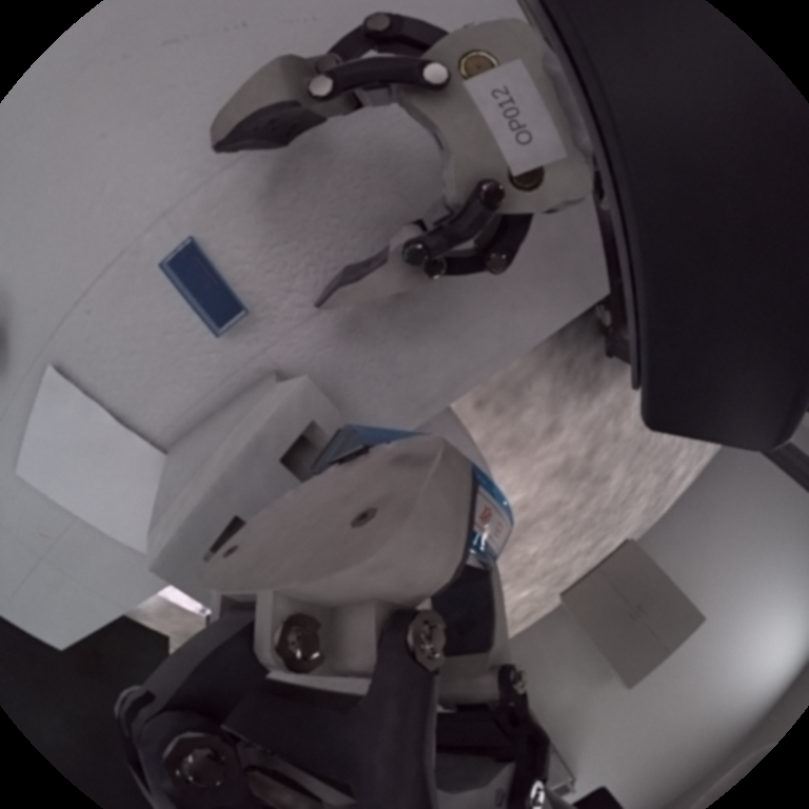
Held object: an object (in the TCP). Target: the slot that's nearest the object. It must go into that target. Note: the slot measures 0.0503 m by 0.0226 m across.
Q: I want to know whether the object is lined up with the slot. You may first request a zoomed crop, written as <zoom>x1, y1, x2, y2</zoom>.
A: <zoom>200, 300, 510, 610</zoom>
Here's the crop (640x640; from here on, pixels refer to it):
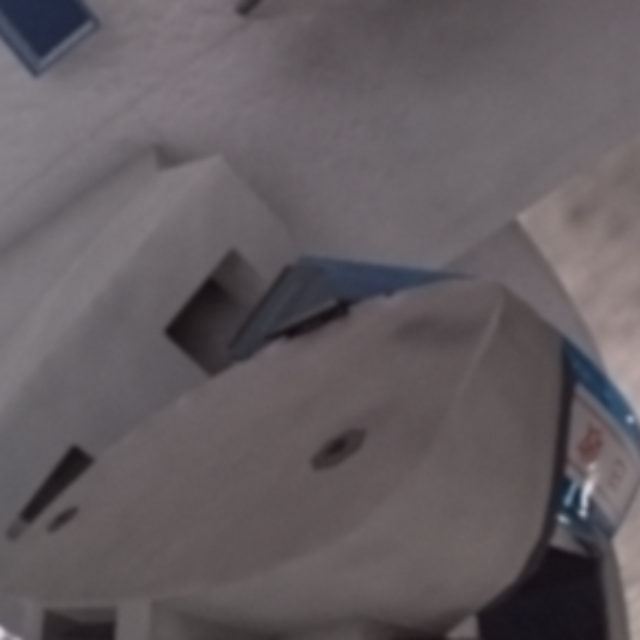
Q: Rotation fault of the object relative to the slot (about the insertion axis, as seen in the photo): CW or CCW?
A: CCW
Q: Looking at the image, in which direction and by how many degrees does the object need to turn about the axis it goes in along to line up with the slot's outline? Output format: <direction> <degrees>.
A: clockwise 3.5
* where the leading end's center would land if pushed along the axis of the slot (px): (279, 365)
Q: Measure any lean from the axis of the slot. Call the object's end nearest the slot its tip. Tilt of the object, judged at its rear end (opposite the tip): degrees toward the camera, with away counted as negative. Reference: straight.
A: 3.8°
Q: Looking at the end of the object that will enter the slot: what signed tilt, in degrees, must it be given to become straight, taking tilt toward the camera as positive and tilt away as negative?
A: 3.8°
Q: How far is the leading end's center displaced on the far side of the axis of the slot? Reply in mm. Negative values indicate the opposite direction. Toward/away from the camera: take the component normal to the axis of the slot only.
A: 0
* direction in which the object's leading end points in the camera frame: [-0.60, 0.04, 0.80]
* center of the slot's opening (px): (280, 368)
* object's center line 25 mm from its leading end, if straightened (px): (441, 405)
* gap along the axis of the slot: 25 mm
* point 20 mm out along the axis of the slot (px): (333, 382)
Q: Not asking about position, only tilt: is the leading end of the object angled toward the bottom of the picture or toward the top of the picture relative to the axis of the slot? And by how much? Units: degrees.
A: up, 1.1°
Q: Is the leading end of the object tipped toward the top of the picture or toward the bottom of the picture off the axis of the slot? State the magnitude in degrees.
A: up, 1.1°
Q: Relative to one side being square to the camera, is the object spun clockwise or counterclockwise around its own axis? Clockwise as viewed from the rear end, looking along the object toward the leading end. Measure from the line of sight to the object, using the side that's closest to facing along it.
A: clockwise
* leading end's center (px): (347, 382)
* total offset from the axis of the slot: 1 mm
